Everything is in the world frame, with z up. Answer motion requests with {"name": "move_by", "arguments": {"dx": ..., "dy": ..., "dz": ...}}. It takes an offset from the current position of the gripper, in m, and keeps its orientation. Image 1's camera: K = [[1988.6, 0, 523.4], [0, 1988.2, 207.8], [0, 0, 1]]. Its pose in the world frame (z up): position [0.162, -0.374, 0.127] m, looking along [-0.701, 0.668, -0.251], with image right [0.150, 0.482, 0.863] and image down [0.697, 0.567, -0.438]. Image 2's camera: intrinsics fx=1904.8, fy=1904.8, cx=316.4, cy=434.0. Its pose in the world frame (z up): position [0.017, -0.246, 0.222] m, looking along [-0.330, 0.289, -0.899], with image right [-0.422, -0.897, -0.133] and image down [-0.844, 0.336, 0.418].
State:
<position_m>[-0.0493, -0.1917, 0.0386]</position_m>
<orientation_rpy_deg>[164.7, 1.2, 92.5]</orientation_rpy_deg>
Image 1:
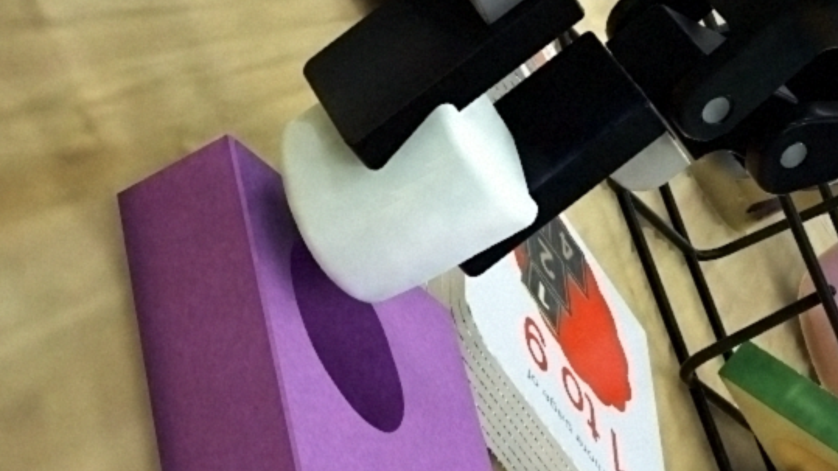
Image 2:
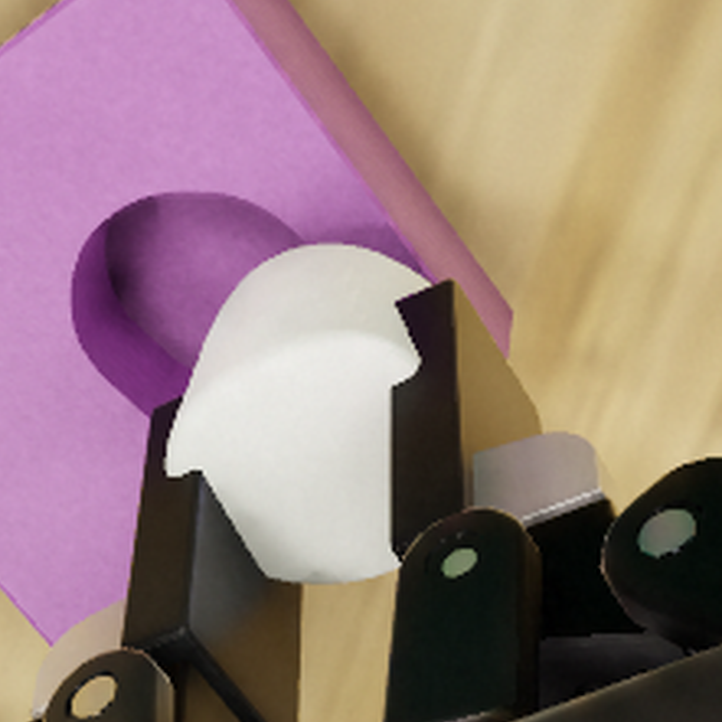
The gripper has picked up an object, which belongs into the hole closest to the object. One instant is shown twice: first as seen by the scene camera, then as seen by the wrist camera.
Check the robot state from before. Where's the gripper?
[-0.0493, -0.1917, 0.0386]
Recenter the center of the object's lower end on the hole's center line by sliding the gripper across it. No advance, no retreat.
{"name": "move_by", "arguments": {"dx": 0.0086, "dy": 0.0151, "dz": 0.0000}}
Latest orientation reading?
[164.7, 1.2, 92.5]
